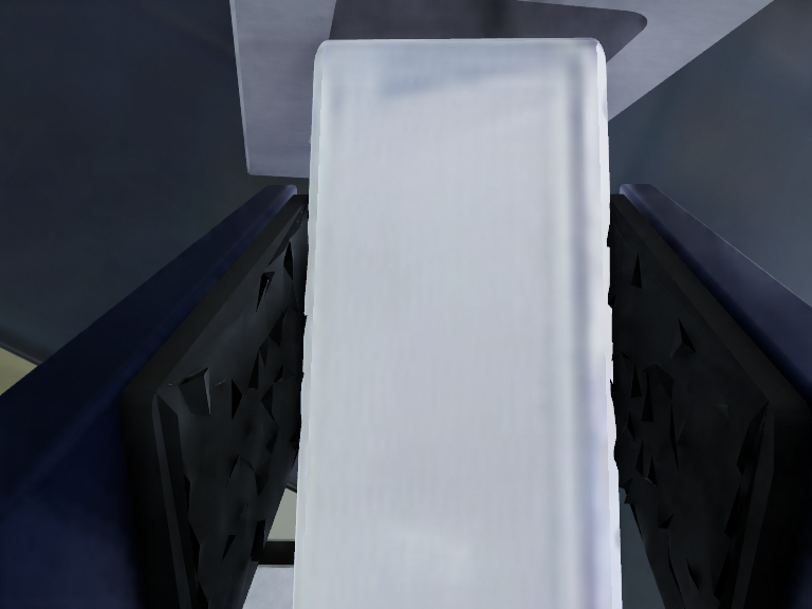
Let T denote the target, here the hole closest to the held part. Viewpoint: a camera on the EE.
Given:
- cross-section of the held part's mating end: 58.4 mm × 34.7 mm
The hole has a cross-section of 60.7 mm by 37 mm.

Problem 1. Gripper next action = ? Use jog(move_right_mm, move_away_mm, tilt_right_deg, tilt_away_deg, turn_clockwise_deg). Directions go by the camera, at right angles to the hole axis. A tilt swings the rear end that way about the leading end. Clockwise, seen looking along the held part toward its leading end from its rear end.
jog(-2.0, -2.3, 0, 4, 14)
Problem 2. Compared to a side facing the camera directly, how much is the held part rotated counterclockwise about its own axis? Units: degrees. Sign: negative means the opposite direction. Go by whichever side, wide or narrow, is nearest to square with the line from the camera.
0
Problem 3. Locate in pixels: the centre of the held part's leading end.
(455, 118)
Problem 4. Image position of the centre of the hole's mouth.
(442, 97)
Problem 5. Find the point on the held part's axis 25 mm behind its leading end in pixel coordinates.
(454, 279)
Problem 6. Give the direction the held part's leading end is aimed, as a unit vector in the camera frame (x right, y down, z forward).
[0.02, -0.99, 0.15]
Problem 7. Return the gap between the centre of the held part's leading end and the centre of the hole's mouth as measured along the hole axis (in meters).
0.0026
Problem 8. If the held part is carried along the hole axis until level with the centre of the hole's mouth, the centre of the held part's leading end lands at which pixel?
(455, 102)
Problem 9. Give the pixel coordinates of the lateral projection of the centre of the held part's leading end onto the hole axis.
(442, 113)
